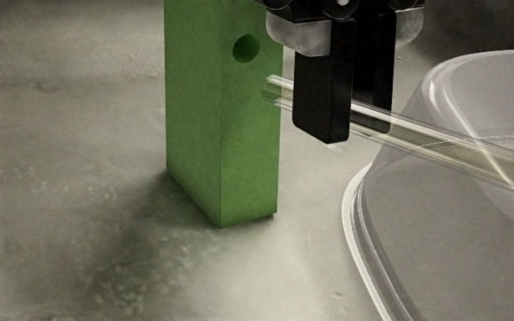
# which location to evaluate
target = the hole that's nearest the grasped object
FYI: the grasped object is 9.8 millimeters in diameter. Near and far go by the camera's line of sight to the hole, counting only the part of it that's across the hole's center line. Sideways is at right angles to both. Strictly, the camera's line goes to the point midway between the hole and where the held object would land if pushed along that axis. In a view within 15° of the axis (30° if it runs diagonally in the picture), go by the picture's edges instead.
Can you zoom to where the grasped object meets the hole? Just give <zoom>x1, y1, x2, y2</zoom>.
<zoom>200, 10, 320, 130</zoom>
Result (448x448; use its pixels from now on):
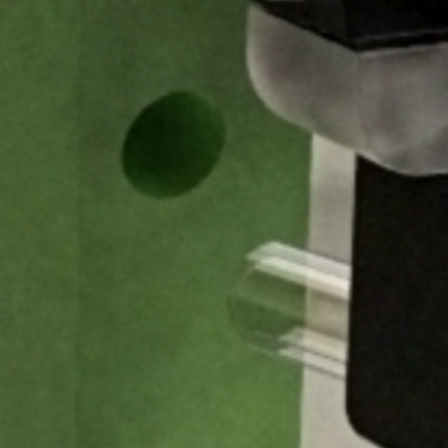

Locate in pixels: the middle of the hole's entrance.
[173, 145]

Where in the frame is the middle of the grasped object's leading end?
[274, 296]

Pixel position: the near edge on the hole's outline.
[138, 115]

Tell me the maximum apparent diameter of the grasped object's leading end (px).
112 px

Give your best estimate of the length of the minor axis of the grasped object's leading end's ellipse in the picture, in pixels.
94 px

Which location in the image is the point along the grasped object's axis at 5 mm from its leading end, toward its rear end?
[303, 306]

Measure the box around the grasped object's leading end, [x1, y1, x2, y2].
[225, 241, 322, 351]

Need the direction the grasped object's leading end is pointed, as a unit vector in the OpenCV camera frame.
[-0.49, -0.22, 0.84]

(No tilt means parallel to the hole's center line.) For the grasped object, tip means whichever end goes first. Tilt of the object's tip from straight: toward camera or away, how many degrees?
Away, 11°

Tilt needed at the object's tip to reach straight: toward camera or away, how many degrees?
Toward, 11°

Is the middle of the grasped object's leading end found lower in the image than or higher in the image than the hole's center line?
lower

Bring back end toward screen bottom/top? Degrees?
Toward screen bottom, 11°

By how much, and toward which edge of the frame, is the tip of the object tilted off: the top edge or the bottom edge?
11° toward the bottom edge

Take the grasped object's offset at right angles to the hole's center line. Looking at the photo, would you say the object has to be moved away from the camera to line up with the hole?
No

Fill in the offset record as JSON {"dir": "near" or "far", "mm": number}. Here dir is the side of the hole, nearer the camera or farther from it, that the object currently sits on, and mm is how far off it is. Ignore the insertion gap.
{"dir": "far", "mm": 7.3}
